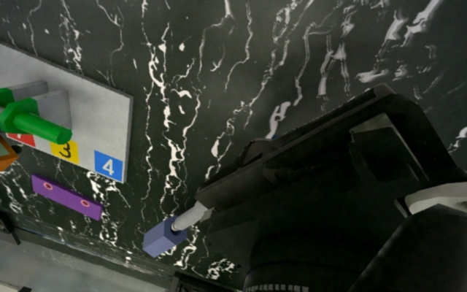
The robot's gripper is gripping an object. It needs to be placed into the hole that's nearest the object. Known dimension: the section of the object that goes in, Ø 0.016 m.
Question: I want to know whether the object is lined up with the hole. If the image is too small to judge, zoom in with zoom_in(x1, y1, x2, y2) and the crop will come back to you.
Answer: zoom_in(130, 190, 230, 290)
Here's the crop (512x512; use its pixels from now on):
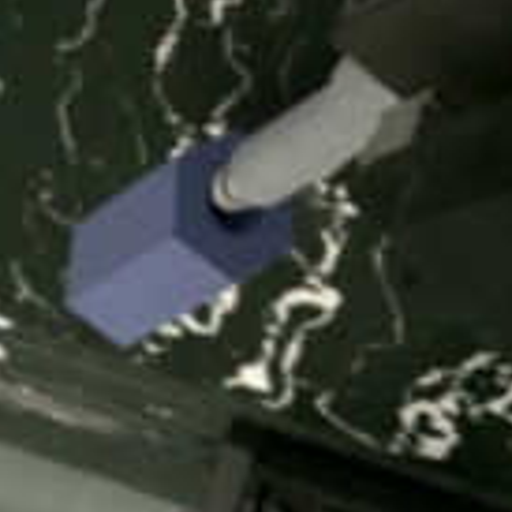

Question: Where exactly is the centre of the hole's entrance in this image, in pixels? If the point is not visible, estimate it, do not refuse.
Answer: (236, 202)

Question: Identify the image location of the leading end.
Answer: (227, 192)

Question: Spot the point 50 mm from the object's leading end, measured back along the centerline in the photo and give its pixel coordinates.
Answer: (352, 113)

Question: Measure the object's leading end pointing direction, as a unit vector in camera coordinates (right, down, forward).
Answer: [-0.69, 0.54, 0.48]

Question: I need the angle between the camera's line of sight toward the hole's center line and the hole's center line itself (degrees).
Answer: 36.7°

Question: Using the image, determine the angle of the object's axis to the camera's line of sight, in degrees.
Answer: 35.5°

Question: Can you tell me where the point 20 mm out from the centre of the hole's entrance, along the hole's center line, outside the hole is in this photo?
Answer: (280, 174)

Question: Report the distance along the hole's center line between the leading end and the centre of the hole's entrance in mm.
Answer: 17.9 mm

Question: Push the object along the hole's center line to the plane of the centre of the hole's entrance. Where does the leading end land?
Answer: (187, 217)

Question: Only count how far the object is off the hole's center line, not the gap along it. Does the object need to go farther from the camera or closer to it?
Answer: Farther from the camera, by 14.4 mm.

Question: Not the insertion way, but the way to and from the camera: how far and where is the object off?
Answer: 14.4 mm too close to the camera
